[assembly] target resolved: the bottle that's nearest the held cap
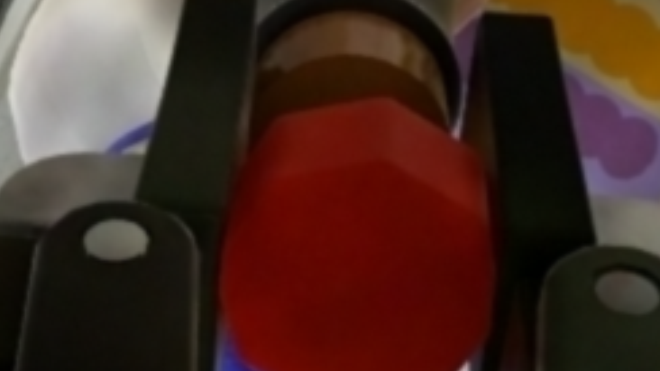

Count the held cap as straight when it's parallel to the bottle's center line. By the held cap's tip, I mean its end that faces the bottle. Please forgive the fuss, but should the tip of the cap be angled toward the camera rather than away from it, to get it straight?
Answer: Yes
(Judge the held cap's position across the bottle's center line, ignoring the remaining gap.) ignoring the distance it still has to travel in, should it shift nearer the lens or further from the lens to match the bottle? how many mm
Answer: nearer the lens, 1 mm
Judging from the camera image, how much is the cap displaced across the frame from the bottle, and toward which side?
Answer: 1 mm toward the right
